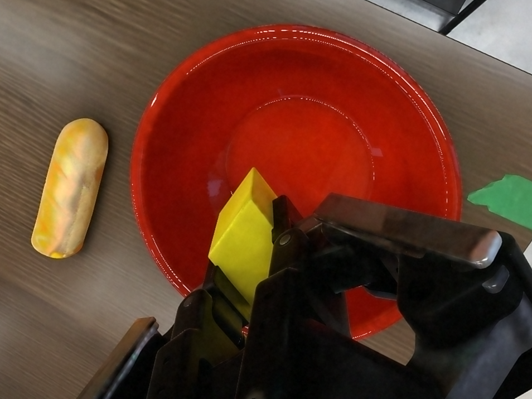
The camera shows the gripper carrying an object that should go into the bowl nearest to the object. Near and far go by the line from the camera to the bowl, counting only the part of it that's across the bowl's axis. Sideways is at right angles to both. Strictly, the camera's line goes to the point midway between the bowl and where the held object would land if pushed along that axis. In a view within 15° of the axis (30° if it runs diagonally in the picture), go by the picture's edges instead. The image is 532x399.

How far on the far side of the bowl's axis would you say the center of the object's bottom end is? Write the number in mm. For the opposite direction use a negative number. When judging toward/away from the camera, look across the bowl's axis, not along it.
12

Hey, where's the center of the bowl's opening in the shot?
[280, 198]

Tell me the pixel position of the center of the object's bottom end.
[261, 222]

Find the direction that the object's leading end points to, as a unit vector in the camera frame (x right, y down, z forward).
[-0.01, -0.24, 0.97]

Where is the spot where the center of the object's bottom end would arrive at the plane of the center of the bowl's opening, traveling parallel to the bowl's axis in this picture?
[264, 216]
